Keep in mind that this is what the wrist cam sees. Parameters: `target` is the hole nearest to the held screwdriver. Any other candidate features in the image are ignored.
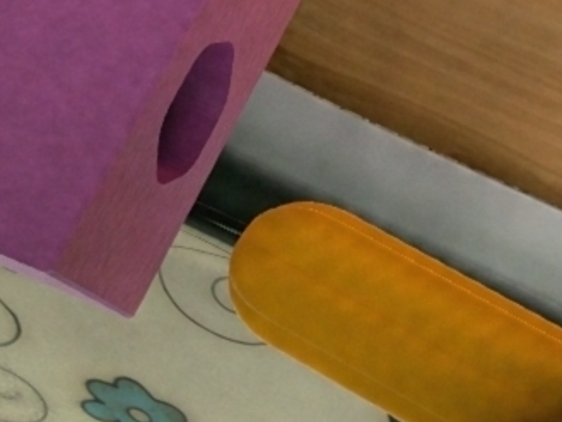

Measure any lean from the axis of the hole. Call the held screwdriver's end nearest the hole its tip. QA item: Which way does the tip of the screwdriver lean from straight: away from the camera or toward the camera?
The tip leans 8° away from the camera.
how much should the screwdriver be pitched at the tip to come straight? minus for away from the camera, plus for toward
+8°
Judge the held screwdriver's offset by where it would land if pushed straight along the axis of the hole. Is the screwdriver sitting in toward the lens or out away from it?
in
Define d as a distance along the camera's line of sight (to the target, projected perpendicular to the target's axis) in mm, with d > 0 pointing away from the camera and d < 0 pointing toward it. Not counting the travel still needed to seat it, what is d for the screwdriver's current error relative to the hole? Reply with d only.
-4
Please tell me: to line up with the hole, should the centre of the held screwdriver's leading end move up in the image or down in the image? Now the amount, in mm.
Up, 12 mm
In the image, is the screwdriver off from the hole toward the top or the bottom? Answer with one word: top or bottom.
bottom
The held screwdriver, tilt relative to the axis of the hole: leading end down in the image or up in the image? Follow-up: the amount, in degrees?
Up, 6 deg
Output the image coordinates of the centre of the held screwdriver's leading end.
(244, 241)
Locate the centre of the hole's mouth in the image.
(196, 112)
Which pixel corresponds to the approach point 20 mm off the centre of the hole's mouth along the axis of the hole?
(353, 177)
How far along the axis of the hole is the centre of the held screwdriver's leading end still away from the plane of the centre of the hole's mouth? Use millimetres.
12 mm
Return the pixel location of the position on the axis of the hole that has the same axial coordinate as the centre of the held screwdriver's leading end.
(292, 152)
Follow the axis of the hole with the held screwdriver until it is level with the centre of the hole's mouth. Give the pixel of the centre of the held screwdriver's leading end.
(144, 199)
